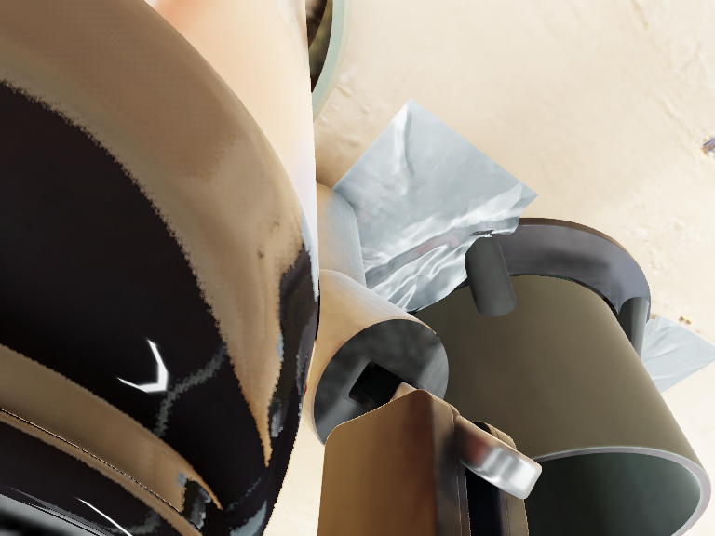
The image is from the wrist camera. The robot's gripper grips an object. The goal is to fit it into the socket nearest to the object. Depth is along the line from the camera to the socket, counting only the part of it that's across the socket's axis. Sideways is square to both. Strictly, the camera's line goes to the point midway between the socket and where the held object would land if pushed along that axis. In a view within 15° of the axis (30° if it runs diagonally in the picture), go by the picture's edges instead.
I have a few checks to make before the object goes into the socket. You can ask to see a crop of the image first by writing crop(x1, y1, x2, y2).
crop(290, 216, 610, 536)
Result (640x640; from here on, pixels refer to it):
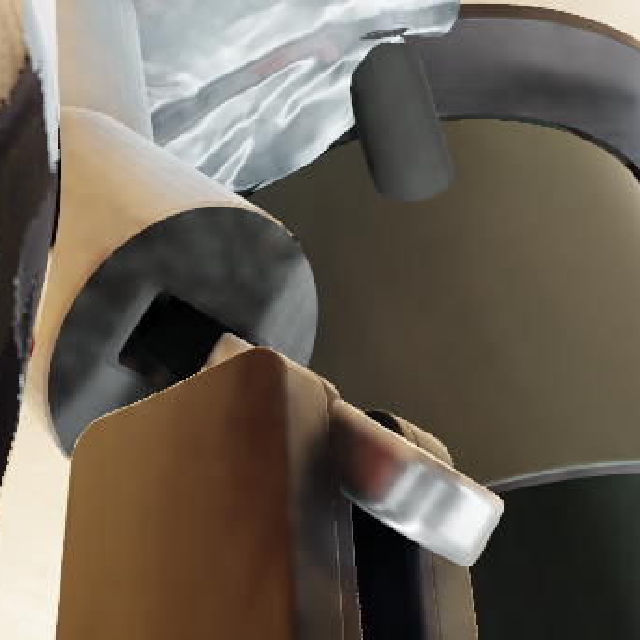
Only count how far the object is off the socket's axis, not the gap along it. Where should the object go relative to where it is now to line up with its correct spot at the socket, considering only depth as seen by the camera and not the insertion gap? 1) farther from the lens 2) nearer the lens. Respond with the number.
1
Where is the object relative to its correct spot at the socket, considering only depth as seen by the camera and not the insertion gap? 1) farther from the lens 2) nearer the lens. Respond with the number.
2
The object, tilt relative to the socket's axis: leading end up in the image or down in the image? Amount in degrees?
4.5° down
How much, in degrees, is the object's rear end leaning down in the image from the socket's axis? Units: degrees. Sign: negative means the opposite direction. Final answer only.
-4.5
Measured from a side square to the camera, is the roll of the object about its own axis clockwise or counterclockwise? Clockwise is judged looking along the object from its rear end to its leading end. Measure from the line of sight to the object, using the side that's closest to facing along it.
Counterclockwise
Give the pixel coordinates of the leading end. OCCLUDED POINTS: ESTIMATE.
[238, 373]
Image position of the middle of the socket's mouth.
[190, 353]
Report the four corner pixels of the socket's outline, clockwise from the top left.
[160, 287], [262, 346], [218, 414], [113, 360]
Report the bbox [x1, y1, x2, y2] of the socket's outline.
[113, 287, 262, 414]
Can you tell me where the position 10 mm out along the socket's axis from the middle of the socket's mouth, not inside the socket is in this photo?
[251, 405]
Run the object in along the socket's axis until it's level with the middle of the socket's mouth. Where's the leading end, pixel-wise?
[174, 320]
